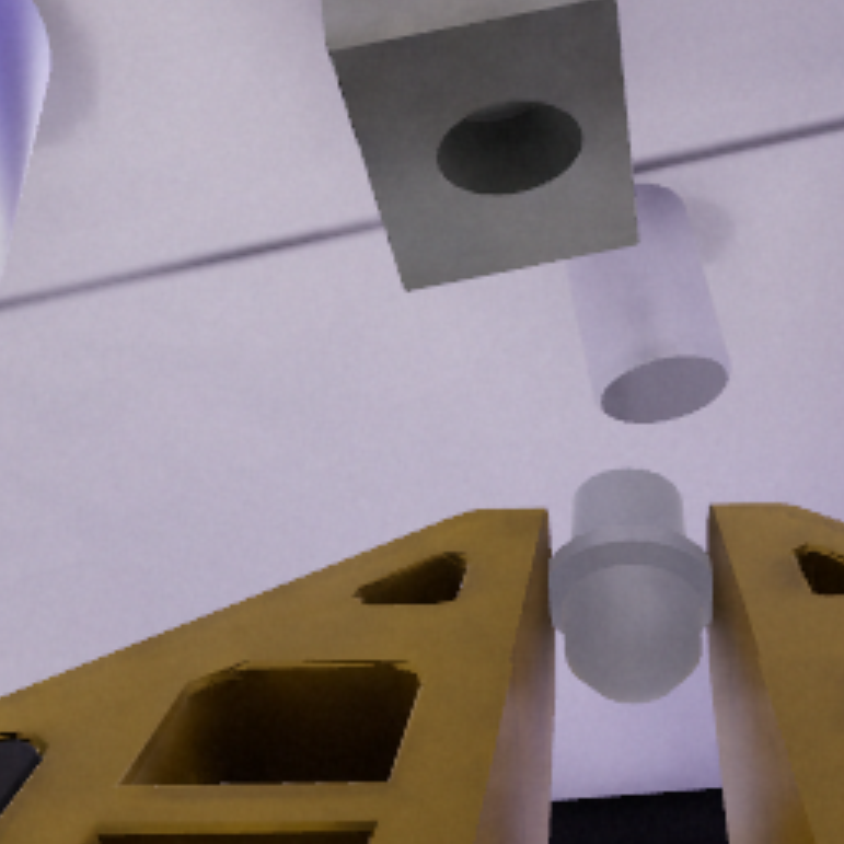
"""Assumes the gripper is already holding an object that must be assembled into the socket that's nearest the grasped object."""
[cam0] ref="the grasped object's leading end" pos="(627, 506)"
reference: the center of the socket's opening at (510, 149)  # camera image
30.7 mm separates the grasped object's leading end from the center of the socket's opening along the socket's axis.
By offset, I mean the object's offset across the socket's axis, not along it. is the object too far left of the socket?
no

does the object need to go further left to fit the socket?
yes

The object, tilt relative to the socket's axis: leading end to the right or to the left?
right

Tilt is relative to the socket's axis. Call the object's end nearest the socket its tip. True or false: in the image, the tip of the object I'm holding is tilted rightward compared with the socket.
True

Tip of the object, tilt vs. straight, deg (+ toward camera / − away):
-16.9°

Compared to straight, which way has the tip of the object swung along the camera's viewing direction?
Away from the camera

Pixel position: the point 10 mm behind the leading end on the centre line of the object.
(632, 638)

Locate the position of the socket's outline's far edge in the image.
(519, 192)

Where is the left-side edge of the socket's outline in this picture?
(437, 165)

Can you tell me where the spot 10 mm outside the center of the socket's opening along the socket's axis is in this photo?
(530, 253)

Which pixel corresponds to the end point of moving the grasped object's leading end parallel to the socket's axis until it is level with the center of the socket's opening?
(547, 145)

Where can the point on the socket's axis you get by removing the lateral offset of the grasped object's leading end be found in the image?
(582, 513)

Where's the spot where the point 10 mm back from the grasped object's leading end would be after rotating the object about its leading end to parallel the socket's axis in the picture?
(661, 658)
